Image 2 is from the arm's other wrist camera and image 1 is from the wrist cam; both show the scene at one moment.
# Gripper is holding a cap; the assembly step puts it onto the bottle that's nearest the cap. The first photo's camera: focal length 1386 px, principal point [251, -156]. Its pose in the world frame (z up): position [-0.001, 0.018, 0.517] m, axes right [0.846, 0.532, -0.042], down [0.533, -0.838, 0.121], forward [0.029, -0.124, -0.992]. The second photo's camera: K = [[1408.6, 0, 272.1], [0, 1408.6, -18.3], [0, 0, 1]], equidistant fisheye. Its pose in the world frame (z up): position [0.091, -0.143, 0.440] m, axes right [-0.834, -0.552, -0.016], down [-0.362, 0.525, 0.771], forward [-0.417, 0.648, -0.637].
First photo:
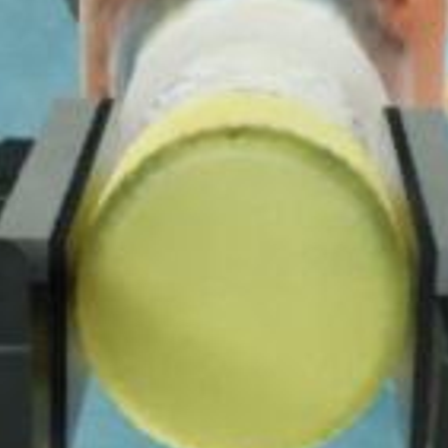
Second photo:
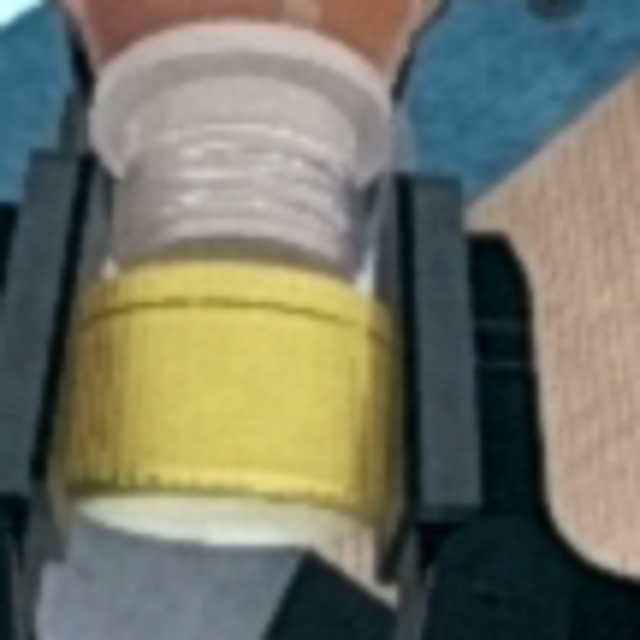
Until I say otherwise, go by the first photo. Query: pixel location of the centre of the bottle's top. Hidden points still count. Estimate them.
[248, 201]
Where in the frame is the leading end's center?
[245, 236]
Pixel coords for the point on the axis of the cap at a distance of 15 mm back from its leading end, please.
[243, 279]
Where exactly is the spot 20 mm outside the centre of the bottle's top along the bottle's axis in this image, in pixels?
[239, 282]
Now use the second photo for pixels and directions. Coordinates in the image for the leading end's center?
[236, 312]
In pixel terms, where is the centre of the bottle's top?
[235, 293]
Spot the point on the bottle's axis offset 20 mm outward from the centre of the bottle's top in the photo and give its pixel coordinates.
[229, 475]
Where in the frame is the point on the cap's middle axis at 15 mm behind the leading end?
[227, 457]
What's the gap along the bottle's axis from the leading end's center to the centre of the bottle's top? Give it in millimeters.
3.4 mm
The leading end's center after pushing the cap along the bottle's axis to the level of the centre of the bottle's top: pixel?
[237, 282]
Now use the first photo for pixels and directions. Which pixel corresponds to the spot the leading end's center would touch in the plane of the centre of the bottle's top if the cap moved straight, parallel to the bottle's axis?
[247, 223]
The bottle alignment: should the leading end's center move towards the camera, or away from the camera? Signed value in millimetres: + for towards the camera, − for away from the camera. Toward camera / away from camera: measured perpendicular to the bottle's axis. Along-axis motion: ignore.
2.5
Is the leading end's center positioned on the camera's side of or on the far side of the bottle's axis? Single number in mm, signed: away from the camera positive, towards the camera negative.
2.5
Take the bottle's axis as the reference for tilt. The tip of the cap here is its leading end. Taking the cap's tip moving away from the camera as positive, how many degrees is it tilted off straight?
7.7°
